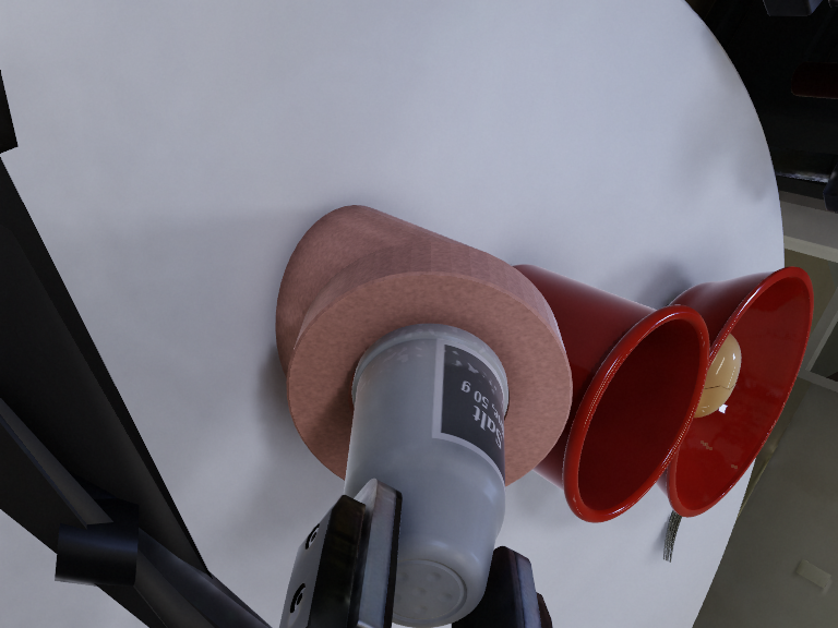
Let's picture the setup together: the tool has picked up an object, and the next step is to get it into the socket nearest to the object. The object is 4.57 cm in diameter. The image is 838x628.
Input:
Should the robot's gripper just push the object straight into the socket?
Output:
No. Shift the object 6.1 mm farther from the camera. Then slide it straight in.
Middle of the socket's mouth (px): (428, 400)
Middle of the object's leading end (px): (430, 387)
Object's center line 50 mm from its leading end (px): (423, 511)
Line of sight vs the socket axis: 37°
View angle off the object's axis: 36°
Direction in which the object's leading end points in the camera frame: [0.05, -0.49, 0.87]
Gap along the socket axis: 1.6 mm
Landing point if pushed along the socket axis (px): (430, 384)
